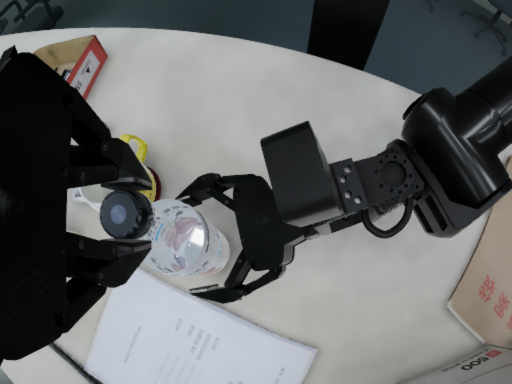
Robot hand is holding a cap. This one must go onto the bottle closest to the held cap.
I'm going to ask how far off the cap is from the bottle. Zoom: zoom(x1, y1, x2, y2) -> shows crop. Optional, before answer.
zoom(100, 180, 200, 280)
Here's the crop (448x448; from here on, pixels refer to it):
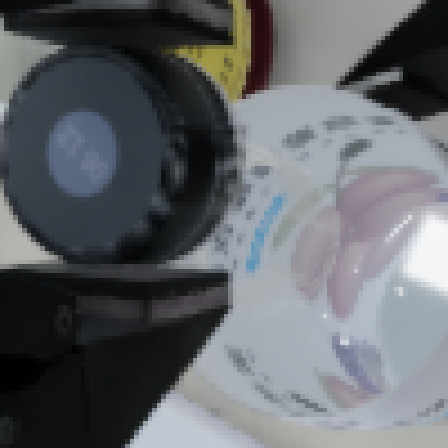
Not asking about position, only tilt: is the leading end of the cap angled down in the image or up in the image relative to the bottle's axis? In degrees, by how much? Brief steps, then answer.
Leading end at (150, 156)
20 mm back along its center line: (83, 152)
If it were straight, that would be at (83, 123)
The difference has a component of 26.6 px down in the image
At about 7.43 px/mm, that's 26.6 / 7.43 = 3.6 mm
Its rear end leans asin(3.6 / 20) = 10° that way, so its leading end points up in the image
Answer: Up, 10°
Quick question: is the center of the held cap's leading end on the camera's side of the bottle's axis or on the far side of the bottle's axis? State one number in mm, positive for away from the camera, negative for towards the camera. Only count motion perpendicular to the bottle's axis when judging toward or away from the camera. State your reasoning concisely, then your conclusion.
Leading end at (150, 156), bottle at (219, 213)
Gap along the axis ≈ 15.8 mm
Pushed straight on, it lands at (195, 178)
Its miss has a component of 35.4 px away from the camera
Scale that way ≈ 5.47 px/mm
Offset = 35.4 / 5.47 = 6.5 mm
Answer: 6.5
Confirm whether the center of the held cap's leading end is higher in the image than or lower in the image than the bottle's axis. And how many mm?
Higher, 3.5 mm
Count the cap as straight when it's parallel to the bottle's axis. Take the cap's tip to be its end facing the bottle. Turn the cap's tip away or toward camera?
toward
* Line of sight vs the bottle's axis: 27°
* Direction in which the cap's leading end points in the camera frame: [0.02, 0.11, 0.99]
